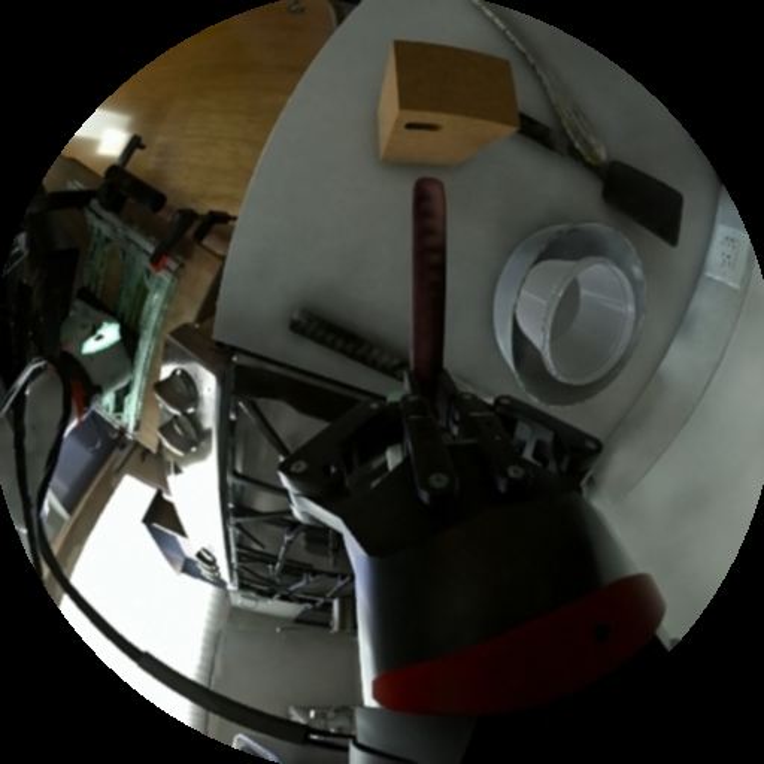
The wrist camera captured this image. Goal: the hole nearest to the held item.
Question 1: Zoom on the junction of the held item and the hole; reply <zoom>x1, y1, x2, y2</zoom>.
<zoom>290, 40, 550, 300</zoom>
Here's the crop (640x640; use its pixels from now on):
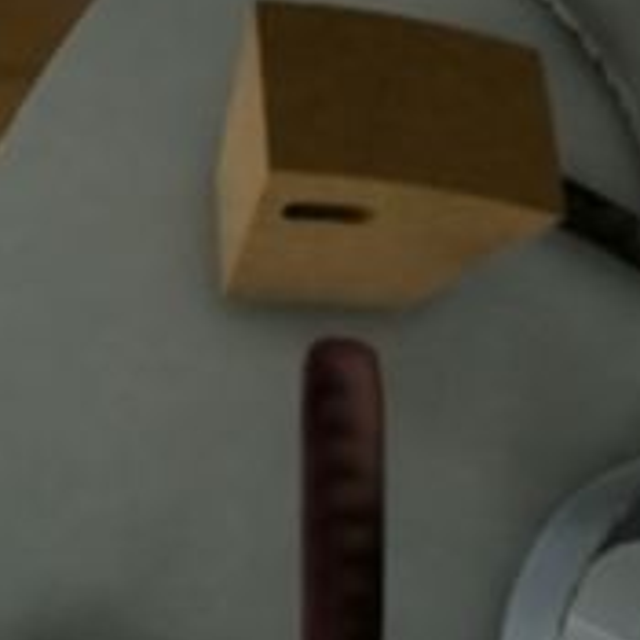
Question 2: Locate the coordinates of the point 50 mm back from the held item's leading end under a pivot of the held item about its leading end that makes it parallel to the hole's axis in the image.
[343, 549]
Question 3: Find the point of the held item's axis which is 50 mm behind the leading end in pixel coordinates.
[344, 550]
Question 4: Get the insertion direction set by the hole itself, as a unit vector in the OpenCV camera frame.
[-0.05, -0.86, -0.51]
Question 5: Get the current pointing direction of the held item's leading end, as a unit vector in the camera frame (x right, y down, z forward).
[-0.04, -0.90, -0.43]
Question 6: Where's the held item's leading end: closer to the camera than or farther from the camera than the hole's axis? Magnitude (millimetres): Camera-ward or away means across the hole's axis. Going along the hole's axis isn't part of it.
Hard to tell from this view: probably between 7.0 mm closer and 3.0 mm farther. I'd look again from closer, or from another side.
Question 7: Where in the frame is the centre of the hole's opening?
[329, 213]
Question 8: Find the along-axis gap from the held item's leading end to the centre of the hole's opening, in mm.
33.2 mm
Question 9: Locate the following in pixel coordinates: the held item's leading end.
[338, 340]
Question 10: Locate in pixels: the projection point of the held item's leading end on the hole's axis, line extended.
[336, 340]
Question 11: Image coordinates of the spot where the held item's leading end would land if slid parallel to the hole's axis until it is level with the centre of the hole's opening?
[331, 213]
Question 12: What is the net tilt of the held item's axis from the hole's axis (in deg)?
5.3°
